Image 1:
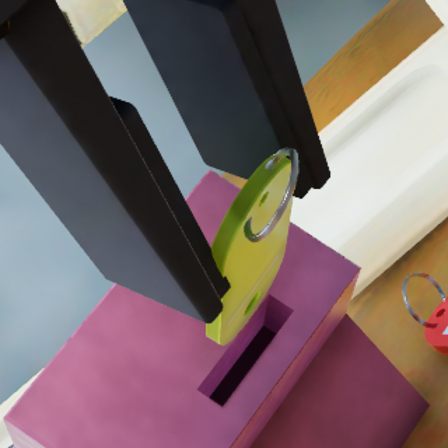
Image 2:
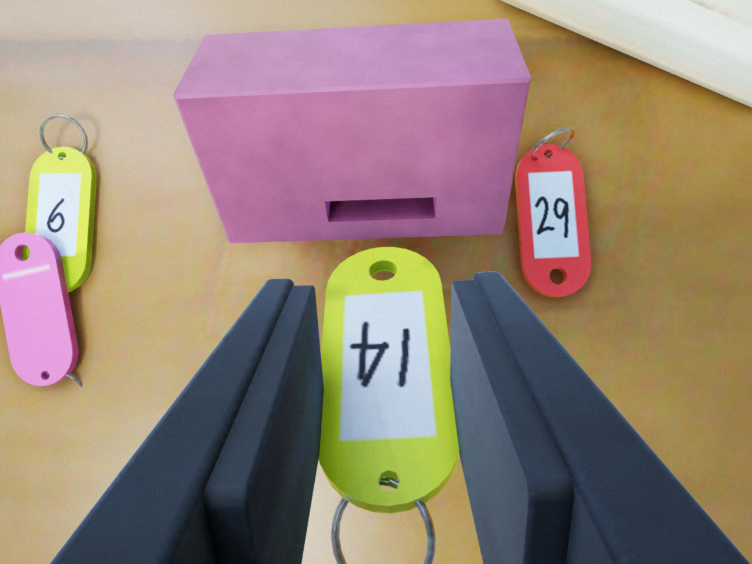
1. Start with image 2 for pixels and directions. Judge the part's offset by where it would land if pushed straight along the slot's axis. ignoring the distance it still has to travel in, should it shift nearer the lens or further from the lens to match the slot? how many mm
further from the lens, 1.9 mm

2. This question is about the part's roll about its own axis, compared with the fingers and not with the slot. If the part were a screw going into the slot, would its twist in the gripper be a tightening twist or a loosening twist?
It would be a loosening twist of 3 degrees.

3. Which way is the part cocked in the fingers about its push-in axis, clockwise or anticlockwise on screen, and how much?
anticlockwise, 3°

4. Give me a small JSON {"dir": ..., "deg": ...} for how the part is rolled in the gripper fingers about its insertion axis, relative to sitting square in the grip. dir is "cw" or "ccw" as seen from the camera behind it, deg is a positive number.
{"dir": "ccw", "deg": 3}

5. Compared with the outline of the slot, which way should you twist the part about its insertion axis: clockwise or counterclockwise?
Twist it clockwise.

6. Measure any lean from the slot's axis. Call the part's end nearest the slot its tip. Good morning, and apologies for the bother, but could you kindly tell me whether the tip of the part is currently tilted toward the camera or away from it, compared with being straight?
Away

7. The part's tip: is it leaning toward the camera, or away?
away

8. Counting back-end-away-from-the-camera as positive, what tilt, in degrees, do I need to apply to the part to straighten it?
2 degrees
